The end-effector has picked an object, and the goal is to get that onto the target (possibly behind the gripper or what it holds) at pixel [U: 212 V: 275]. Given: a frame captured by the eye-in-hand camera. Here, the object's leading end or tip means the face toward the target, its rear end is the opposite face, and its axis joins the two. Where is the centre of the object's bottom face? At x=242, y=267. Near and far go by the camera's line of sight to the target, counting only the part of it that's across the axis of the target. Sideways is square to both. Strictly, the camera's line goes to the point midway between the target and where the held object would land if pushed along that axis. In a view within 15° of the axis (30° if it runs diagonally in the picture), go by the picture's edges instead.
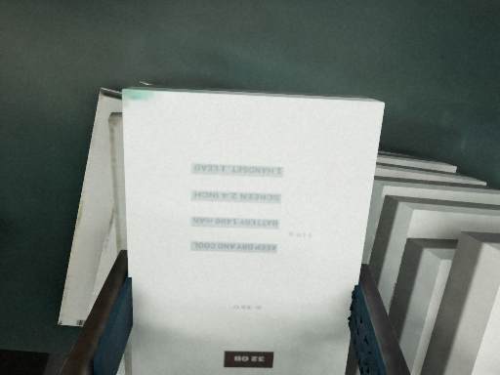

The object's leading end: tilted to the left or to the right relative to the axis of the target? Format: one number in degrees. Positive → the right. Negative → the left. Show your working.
Leading end at x=242, y=267
20 mm back along its center line: x=243, y=292
If it were straight, that would be at x=254, y=290
The difference has a component of 10.4 px to the left
At about 2.54 px/mm, that's 10.4 / 2.54 = 4.1 mm
Its rear end leans asin(4.1 / 20) = 12° that way, so its leading end points to the right
So: 12
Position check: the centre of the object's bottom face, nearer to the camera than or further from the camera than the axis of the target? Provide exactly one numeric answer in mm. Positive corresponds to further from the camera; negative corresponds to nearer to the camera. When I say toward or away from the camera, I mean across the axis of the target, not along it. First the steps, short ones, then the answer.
Leading end at x=242, y=267, target at x=212, y=275
Gap along the axis ≈ 20.4 mm
Pushed straight on, it lands at x=232, y=248
Its miss has a component of 15.5 px nearer to the camera
Scale that way ≈ 1.83 px/mm
Offset = 15.5 / 1.83 = 8.5 mm
So: -8.5
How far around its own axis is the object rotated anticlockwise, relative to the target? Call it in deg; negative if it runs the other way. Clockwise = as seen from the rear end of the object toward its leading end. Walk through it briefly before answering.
Across its leading end, its midline runs from x=142, y=264 to x=340, y=270
Matched to the target, that would run from x=142, y=267 to x=340, y=268
So it's rolled about 1° clockwise
So: -1
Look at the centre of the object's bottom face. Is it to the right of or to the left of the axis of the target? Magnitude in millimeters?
14.0 mm right
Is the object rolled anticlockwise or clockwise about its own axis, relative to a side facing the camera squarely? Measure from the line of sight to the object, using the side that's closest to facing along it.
clockwise
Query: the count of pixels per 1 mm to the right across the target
2.1
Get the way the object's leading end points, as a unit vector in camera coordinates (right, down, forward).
[-0.04, -0.30, 0.95]
